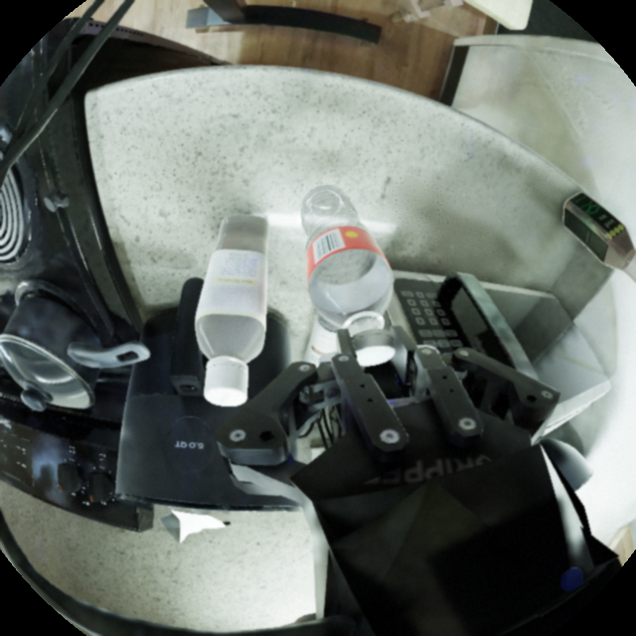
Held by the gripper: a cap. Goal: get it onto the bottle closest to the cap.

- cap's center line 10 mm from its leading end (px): (372, 354)
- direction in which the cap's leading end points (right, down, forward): [-0.06, -0.83, 0.55]
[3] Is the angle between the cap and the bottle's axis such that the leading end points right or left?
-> right
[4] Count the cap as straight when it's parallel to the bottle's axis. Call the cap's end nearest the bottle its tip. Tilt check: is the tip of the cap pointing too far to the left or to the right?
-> right
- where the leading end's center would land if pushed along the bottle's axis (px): (368, 334)
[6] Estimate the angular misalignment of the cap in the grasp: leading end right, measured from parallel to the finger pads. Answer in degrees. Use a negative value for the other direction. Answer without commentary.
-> -1
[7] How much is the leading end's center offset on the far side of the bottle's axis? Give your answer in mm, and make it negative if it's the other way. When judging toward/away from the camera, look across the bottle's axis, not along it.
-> -4.5
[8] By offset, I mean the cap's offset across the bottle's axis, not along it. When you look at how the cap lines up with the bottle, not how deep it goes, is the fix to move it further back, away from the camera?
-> Yes
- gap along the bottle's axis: 4.7 mm
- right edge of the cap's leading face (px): (392, 335)
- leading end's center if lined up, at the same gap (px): (368, 344)
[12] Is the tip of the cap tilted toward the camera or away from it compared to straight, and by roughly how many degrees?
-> Toward the camera, 6°
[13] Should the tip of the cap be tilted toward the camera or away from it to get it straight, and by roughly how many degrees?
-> Away from the camera, 6°
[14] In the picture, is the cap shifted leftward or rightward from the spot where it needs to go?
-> It's shifted rightward.
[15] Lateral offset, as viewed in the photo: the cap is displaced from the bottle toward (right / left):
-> Right
